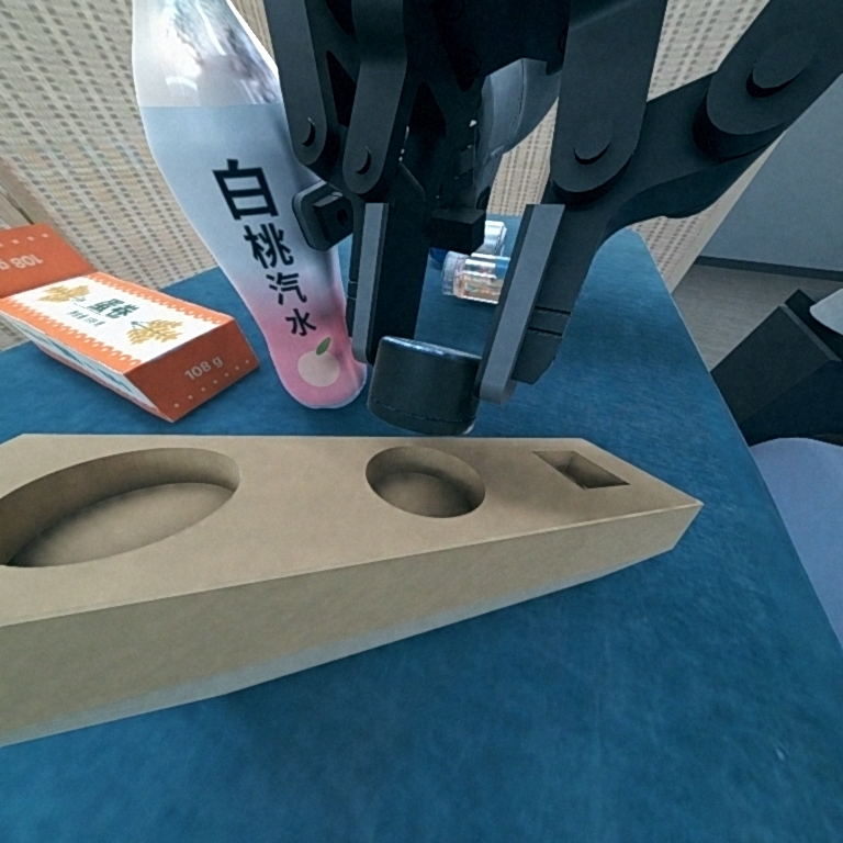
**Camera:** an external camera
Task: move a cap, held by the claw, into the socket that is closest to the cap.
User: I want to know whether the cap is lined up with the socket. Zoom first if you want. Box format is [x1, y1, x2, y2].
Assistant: [250, 230, 570, 550]
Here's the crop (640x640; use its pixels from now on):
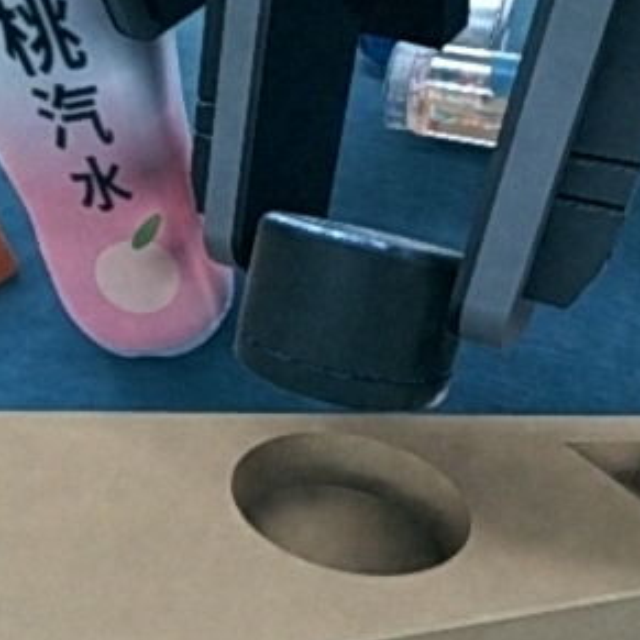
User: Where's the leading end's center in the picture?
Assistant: (341, 367)
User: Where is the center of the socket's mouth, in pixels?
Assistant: (352, 489)
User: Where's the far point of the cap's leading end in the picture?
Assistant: (349, 342)
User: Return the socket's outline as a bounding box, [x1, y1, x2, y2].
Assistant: [231, 431, 471, 575]
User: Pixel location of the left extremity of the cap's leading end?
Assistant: (237, 344)
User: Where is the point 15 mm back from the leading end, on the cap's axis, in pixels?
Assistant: (364, 263)
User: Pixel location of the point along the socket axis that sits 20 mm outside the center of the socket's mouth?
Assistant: (379, 367)
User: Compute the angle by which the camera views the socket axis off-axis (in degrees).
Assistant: 58 degrees
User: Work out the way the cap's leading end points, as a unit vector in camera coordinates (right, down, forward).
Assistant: [-0.21, 0.92, 0.32]
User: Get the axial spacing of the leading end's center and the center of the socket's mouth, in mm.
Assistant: 18.0 mm
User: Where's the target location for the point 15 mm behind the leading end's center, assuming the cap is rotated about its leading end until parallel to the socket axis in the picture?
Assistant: (360, 263)
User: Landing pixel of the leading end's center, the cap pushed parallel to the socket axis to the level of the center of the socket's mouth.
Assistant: (320, 474)
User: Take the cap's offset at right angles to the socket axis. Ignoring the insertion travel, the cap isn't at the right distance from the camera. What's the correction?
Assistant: Bring it closer to the camera.
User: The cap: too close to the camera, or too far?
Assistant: Too far
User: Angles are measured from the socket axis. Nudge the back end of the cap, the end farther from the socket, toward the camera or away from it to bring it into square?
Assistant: Toward the camera
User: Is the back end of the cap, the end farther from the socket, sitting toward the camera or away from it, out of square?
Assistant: Away from it
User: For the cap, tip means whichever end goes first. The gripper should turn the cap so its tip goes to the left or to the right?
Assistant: So the tip goes to the right.
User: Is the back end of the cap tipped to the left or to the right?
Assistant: right
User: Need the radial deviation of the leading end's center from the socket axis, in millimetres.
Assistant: 5.7 mm
